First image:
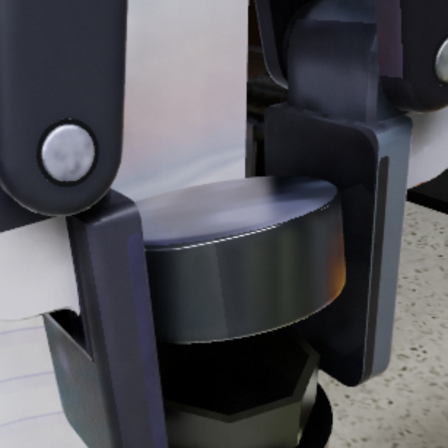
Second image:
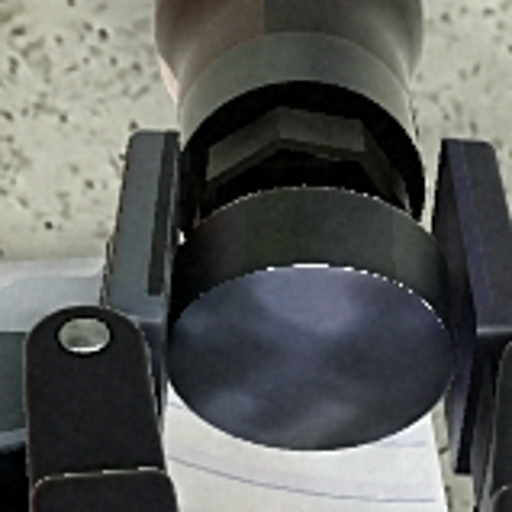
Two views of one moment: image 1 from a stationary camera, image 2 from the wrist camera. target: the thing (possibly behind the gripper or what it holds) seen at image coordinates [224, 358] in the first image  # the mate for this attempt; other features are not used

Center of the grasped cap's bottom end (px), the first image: (220, 295)
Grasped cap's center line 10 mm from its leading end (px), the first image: (210, 223)
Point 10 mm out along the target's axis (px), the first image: (224, 300)
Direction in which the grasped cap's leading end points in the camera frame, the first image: [0.18, 0.90, 0.40]
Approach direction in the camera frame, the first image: [0.08, 0.78, 0.62]
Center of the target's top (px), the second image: (301, 235)
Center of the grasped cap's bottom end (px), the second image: (308, 283)
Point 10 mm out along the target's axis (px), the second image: (304, 278)
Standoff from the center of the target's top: 11.0 mm
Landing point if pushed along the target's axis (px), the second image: (305, 235)
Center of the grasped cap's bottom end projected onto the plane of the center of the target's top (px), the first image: (221, 359)
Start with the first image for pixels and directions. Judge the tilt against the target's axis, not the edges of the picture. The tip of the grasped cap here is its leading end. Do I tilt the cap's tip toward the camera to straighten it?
No.
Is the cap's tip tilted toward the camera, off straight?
Yes.
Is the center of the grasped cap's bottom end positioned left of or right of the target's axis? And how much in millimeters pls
Left, 0.4 mm
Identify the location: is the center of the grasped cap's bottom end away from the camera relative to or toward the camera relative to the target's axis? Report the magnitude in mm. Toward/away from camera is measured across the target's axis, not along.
Toward, 0.3 mm
